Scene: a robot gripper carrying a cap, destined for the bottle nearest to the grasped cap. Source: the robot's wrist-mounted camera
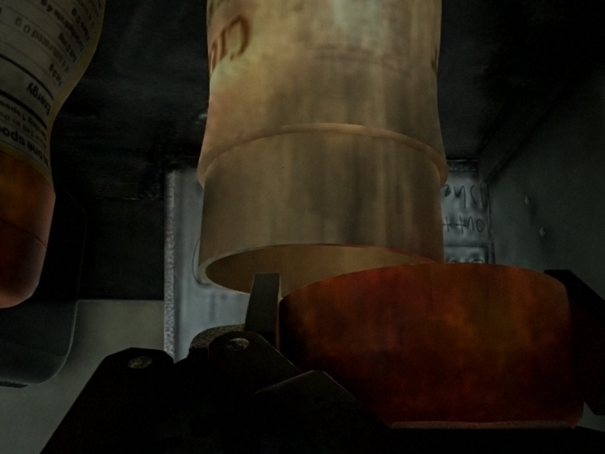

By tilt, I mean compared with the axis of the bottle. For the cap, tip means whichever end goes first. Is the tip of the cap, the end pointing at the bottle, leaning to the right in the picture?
No
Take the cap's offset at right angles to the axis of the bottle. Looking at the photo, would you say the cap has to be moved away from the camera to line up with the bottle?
Yes
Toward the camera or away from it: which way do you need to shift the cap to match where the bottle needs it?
Away
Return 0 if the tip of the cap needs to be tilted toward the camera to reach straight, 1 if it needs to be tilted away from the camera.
0
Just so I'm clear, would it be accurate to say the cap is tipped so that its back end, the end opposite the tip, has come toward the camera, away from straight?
Yes
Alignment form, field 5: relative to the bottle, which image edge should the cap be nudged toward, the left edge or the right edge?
Left edge
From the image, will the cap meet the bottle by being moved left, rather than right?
Yes
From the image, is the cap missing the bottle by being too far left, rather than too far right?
No
